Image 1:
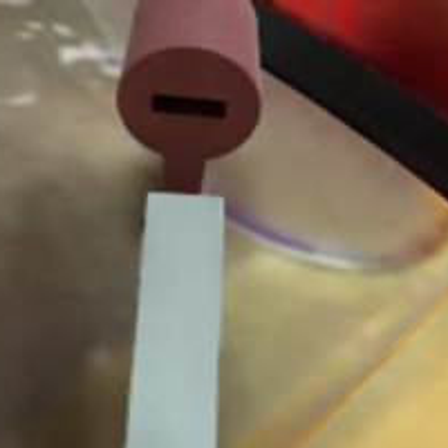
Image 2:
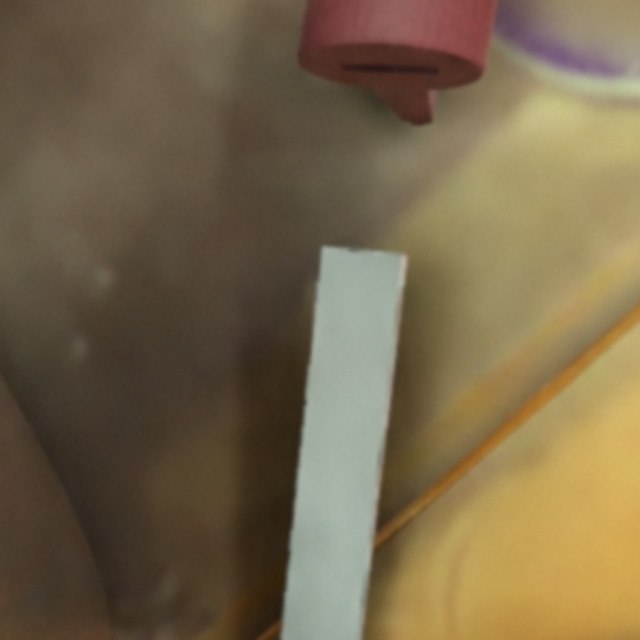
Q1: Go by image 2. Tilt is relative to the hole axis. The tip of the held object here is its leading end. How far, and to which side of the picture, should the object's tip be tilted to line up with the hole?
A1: 3° to the right

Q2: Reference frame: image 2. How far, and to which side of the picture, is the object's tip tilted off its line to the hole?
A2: 3° to the left

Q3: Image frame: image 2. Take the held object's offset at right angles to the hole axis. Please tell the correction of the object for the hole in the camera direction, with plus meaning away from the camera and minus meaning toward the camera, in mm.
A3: -2.0 mm

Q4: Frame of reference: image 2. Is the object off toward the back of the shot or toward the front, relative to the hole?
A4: Toward the back

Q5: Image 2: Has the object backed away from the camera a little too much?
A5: Yes

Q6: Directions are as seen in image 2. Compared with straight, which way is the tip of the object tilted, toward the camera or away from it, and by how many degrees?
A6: Toward the camera, 9°

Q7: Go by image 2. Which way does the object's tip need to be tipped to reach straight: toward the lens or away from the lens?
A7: Away from the lens, by 9°.

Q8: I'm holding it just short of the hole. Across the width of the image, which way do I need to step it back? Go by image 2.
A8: To the left.
